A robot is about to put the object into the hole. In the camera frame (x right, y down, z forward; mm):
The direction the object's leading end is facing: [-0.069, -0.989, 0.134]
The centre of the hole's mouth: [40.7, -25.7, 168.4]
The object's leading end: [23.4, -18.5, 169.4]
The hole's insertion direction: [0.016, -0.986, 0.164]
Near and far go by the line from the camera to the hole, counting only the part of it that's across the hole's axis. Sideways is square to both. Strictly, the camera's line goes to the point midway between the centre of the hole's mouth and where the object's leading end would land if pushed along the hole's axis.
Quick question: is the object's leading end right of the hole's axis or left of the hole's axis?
Left

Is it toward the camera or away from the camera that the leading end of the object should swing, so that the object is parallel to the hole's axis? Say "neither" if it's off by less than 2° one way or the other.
Away

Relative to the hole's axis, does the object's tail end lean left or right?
Right
